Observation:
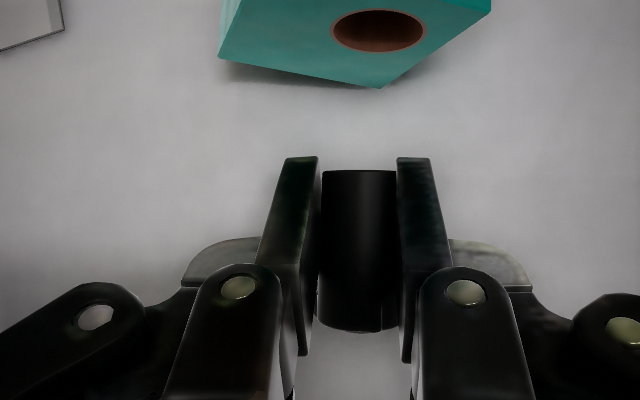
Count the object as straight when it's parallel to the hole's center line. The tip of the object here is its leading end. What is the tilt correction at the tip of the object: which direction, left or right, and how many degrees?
Right, 2.2°
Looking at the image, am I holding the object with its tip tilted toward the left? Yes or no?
Yes
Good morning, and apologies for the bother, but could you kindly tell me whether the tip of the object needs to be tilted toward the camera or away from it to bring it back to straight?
Away
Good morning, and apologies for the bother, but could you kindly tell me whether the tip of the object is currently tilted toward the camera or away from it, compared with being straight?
Toward
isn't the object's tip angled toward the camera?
yes
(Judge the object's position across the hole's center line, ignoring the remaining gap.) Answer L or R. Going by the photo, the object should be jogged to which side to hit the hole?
R
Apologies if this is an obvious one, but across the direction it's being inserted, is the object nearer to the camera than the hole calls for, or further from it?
further
